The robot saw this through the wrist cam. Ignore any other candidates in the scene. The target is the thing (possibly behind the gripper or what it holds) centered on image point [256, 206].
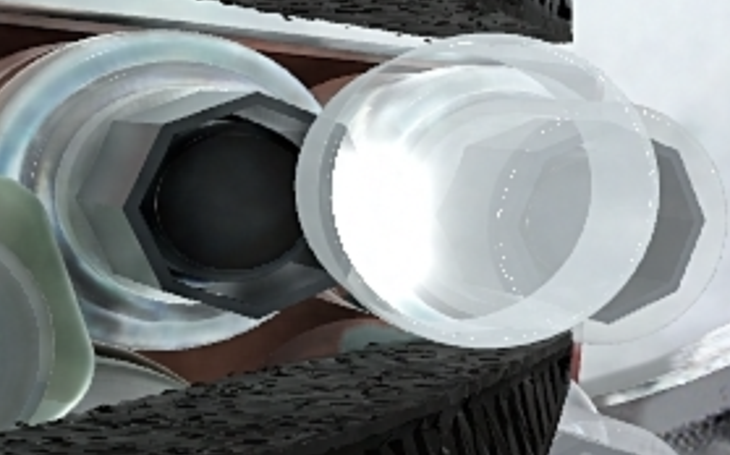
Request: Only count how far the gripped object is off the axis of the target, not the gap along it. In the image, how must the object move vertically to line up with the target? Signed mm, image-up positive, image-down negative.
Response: -5.6 mm
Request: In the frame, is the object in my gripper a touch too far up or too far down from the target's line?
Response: up
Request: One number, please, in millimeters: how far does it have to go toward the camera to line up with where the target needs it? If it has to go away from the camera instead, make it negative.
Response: +16.2 mm
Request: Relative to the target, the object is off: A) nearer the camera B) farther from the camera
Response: B
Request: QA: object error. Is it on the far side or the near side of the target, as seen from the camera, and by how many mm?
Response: Far side, 16.2 mm
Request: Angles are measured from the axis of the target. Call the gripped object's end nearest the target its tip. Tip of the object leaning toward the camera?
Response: No
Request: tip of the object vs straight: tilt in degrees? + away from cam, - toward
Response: +12°
